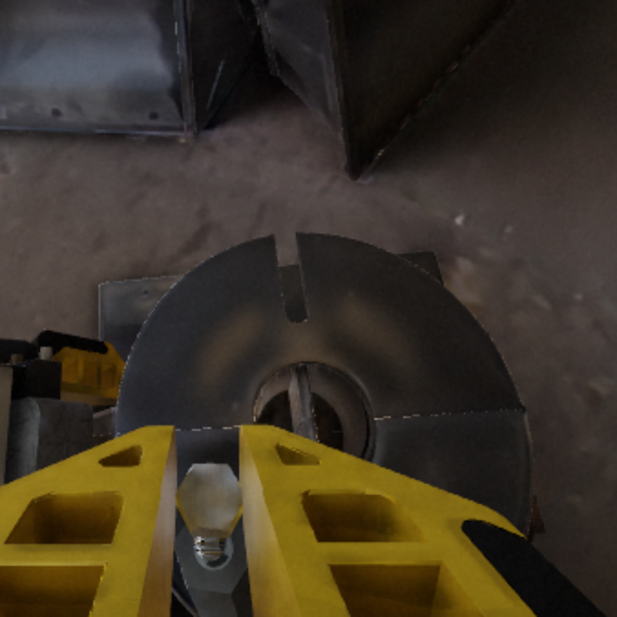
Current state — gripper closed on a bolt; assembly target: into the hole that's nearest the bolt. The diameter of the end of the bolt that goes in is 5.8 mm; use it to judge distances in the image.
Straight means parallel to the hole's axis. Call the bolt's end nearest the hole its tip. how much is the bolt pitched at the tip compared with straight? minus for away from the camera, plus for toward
-3.4°
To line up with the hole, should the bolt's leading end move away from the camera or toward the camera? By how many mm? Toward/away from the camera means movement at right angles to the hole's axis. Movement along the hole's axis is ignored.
2 mm away
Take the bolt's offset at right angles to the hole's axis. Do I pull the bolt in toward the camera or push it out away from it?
Push it out away from the camera, 2 mm.
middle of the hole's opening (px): (213, 547)
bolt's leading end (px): (210, 544)
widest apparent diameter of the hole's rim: 38 px
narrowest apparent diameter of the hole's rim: 34 px
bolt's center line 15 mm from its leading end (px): (210, 515)
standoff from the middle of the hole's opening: 8 mm
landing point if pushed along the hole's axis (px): (214, 558)
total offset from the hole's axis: 2 mm
